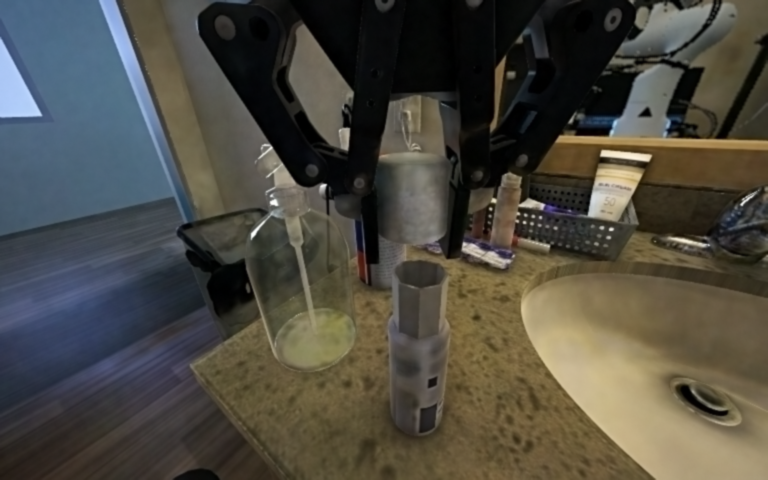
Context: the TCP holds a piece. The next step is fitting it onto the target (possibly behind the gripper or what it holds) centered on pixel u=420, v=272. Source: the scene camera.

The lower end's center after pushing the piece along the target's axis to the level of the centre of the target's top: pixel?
(410, 267)
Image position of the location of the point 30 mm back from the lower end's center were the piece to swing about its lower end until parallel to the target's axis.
(411, 172)
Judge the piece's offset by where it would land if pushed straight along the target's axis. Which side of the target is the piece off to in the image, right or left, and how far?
Left, 5.2 mm
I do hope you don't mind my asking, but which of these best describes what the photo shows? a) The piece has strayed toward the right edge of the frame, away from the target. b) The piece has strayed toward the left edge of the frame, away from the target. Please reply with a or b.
b
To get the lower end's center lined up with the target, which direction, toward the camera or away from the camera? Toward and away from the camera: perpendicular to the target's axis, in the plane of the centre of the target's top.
toward
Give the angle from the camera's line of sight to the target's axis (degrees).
57°
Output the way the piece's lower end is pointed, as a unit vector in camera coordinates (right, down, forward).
[0.02, 0.89, 0.45]
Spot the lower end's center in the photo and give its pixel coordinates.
(411, 230)
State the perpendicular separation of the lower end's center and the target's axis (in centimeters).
0.71 cm
